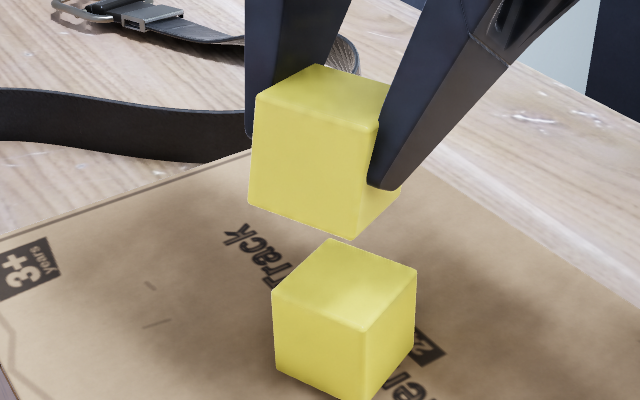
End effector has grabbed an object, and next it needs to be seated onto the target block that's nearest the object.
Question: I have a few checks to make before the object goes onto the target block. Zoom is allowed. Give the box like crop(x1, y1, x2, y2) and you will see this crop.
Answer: crop(140, 70, 470, 400)
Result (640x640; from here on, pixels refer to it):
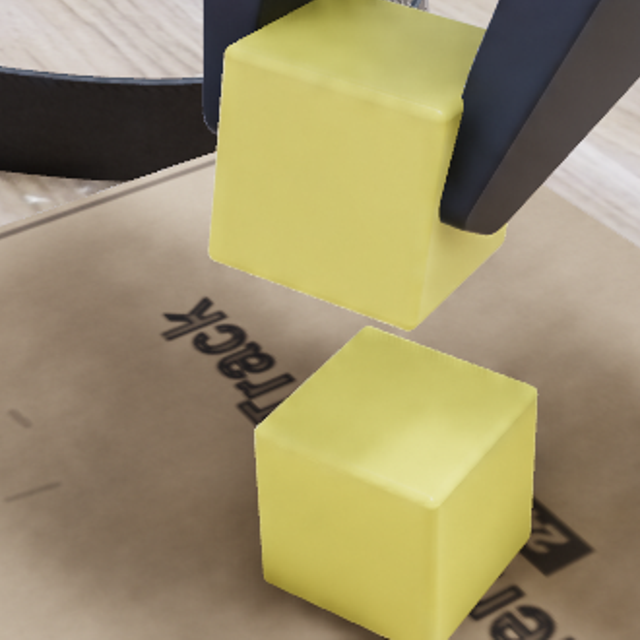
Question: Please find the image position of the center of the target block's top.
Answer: (397, 406)
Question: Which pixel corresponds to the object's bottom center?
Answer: (359, 252)
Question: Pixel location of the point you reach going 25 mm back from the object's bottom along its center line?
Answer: (386, 46)
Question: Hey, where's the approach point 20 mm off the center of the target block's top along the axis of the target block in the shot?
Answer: (396, 268)
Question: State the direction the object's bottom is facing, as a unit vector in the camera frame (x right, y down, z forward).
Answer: [-0.11, 0.87, 0.47]
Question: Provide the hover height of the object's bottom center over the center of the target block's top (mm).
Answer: 22.7 mm
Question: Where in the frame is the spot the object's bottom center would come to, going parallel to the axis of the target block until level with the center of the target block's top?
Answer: (362, 410)
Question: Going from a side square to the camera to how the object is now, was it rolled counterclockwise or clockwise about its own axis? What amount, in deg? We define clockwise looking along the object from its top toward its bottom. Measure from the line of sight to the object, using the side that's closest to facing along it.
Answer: Clockwise, 24°
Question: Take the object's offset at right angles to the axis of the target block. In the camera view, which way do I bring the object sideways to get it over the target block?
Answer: To the right
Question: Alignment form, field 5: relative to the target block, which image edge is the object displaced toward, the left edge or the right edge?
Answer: Left edge
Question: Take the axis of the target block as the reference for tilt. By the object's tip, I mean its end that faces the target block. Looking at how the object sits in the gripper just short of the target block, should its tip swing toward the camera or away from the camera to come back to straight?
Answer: Its tip should swing 5° away from the camera.
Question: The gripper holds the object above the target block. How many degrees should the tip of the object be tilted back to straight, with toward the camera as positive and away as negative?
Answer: -5°
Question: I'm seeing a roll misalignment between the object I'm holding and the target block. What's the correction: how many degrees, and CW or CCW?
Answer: 5° CW
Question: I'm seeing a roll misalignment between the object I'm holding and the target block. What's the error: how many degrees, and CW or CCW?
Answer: 5° CCW
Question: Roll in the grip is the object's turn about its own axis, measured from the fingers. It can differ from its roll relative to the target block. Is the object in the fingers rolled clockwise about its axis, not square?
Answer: No
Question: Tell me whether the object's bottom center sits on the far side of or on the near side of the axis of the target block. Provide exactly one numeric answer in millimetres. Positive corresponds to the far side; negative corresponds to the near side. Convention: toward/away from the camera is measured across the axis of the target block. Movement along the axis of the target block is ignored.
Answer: -0.8
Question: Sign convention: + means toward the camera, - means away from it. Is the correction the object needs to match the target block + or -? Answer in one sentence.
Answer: The correction is -.
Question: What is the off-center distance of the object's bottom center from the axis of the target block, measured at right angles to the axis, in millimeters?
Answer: 4.2 mm
